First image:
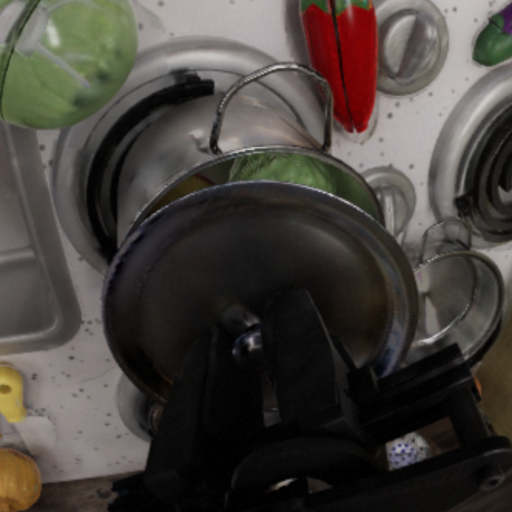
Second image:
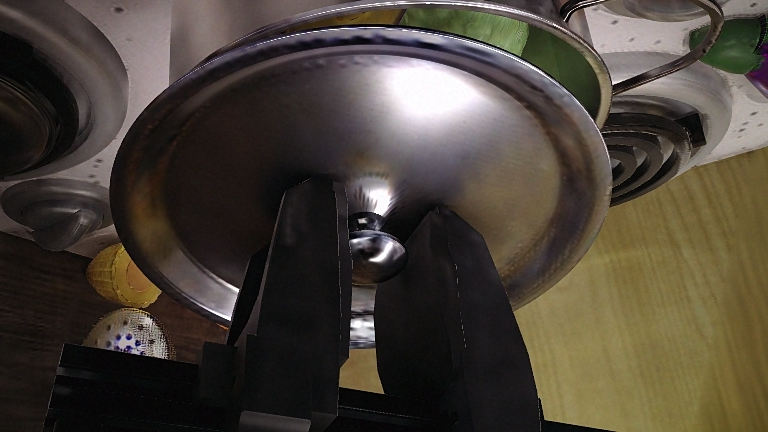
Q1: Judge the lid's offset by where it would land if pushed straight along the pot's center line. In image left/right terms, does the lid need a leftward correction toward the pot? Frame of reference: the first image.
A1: No
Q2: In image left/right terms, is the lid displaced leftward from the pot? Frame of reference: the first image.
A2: Yes
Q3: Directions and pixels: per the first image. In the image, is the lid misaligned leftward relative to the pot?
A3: Yes
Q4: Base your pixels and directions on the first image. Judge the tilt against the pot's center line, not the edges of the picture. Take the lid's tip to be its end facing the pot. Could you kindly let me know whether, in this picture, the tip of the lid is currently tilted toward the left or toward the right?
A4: The tip is tilted toward the right.
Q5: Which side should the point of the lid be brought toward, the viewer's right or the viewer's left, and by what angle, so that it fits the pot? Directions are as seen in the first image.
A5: The viewer's left, 13°
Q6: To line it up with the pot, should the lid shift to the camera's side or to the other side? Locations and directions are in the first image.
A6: the camera's side
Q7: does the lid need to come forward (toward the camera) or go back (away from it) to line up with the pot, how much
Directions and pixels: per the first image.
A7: forward, 3.9 mm
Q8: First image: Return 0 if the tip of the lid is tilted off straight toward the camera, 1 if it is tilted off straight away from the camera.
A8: 1
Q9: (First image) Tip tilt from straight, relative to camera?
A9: 11° away from the camera.
